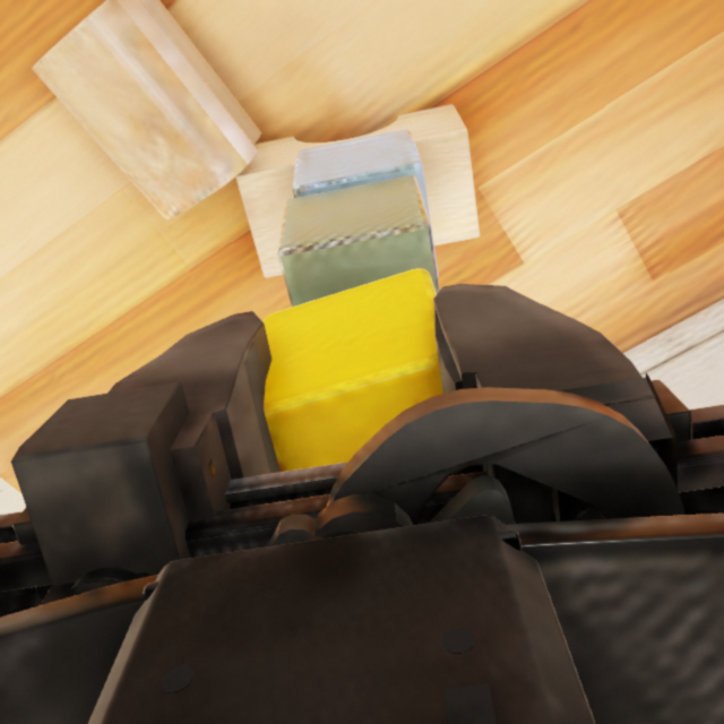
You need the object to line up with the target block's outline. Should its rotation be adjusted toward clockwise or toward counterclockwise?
It should be adjusted toward clockwise.
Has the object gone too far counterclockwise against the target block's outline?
Yes
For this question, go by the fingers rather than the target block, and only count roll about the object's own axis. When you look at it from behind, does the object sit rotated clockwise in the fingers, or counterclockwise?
counterclockwise
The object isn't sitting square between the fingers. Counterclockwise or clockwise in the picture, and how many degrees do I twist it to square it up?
Clockwise, 8.5°
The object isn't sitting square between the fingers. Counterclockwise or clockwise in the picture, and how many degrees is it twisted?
Counterclockwise, 8.5°
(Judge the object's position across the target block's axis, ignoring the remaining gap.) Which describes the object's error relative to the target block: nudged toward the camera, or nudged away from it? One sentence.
It's nudged toward the camera.
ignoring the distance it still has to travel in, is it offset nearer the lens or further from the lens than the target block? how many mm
nearer the lens, 1.7 mm
